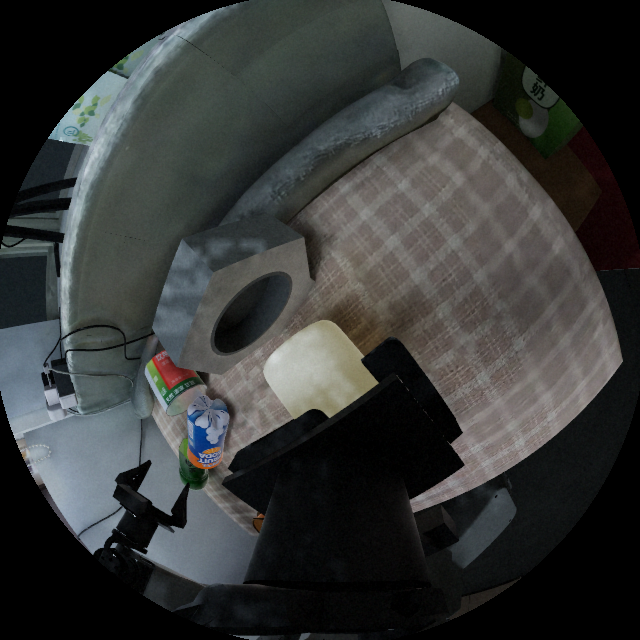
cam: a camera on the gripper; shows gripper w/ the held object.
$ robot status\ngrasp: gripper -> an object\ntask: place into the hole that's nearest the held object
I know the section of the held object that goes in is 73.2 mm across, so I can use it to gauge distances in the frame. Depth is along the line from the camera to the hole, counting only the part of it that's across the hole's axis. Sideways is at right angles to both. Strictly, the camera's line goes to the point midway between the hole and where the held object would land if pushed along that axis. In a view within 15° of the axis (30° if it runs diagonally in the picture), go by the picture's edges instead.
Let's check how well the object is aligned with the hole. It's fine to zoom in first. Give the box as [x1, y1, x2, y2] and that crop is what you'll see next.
[160, 250, 380, 470]
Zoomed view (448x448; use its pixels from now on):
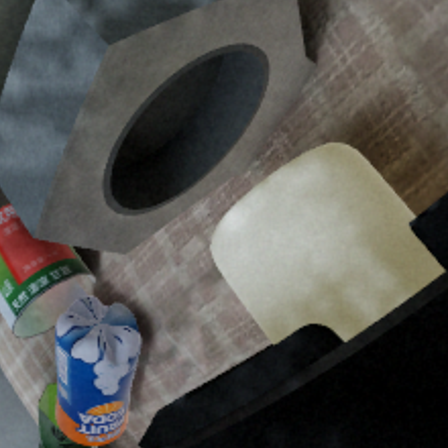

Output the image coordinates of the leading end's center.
(277, 194)

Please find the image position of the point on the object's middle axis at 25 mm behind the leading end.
(315, 243)

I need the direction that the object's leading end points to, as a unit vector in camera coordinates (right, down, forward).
[-0.62, -0.75, 0.25]

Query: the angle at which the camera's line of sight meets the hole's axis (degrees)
65

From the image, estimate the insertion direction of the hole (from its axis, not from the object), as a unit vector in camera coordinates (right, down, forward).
[-0.74, -0.64, 0.22]

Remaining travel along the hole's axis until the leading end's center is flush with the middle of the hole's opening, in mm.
37 mm

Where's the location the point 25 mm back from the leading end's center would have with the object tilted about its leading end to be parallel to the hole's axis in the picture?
(323, 236)

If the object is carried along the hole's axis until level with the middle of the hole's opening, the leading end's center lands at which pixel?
(215, 136)

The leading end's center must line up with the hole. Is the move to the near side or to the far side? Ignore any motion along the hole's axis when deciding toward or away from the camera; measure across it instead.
Near side

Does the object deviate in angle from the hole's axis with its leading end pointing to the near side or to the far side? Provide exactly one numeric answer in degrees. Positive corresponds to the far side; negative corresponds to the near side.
+1

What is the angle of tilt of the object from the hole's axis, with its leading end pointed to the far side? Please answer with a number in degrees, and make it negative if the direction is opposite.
+1

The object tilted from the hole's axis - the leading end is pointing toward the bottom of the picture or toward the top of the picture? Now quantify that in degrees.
10 deg up

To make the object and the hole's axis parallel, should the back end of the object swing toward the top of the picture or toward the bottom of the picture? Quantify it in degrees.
10 deg up

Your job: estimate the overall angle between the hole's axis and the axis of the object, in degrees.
10
